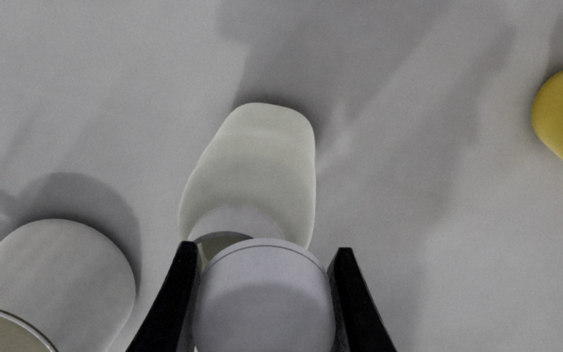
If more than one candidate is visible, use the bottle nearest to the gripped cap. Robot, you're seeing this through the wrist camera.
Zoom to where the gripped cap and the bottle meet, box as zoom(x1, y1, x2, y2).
zoom(140, 32, 460, 352)
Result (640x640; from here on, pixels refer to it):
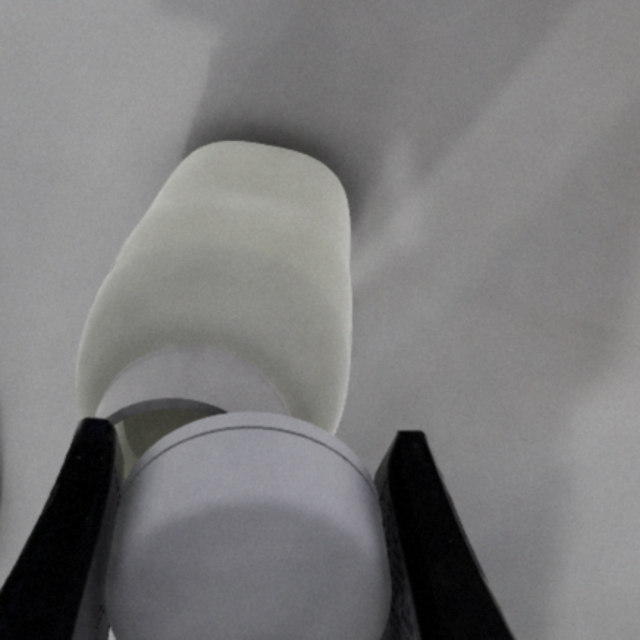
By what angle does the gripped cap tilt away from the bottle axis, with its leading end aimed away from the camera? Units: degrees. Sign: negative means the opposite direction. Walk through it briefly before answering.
Leading end at [249, 522]
10 mm back along its center line: [249, 569]
If it were straight, that would be at [243, 563]
The difference has a component of 4.9 px further from the camera
At about 6.04 px/mm, that's 4.9 / 6.04 = 0.8 mm
Its back end leans asin(0.8 / 10) = 5° that way, so its leading end points nearer to the camera
=> -5
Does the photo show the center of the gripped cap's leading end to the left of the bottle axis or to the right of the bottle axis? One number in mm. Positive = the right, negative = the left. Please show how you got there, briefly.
Leading end at [249, 522], bottle at [178, 495]
Gap along the axis ≈ 6.0 mm
Pushed straight on, it lands at [253, 500]
Its miss has a component of 74.3 px to the right
Scale that way ≈ 6.5 px/mm
Offset = 74.3 / 6.5 = 11.4 mm
=> 11.4
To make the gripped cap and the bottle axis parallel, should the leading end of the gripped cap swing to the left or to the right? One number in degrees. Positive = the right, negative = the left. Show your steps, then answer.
Leading end at [249, 522]
10 mm back along its center line: [249, 569]
If it were straight, that would be at [243, 563]
The difference has a component of 7.4 px to the right
At about 7.22 px/mm, that's 7.4 / 7.22 = 1.0 mm
Its back end leans asin(1.0 / 10) = 6° that way, so its leading end points to the left
=> 6
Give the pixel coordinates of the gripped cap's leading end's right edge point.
[376, 541]
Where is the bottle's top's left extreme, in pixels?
[71, 471]
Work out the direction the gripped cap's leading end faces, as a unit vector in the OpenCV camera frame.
[-0.03, -0.44, 0.90]
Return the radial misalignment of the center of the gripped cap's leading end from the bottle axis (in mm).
11.6 mm
